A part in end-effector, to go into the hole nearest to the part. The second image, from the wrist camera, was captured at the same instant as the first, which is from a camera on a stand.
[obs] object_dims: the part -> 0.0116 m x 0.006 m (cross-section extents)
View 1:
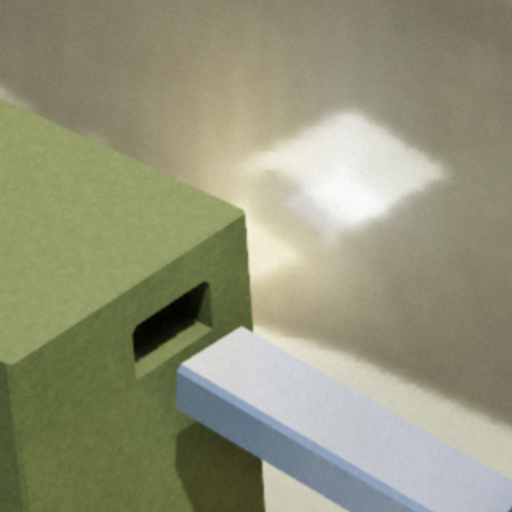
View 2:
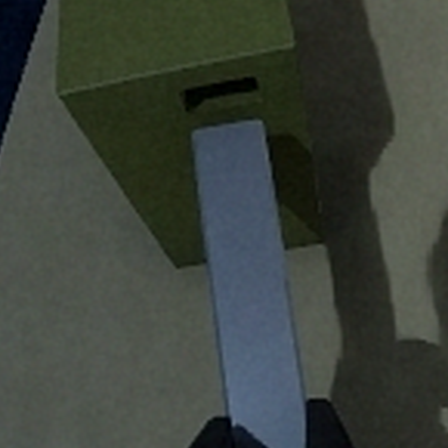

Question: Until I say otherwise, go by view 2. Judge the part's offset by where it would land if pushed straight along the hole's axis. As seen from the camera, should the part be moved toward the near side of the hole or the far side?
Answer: near
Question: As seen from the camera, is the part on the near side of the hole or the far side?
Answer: far
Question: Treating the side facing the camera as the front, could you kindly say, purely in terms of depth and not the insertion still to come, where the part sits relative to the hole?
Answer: Behind it
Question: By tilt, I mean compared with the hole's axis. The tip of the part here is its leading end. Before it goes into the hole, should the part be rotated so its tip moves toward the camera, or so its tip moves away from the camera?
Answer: It should be rotated so its tip moves away from the camera.
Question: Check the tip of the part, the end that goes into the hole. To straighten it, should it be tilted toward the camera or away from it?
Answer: Away from it
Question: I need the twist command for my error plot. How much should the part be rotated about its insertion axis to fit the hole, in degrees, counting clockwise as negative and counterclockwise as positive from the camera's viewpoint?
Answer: 3°
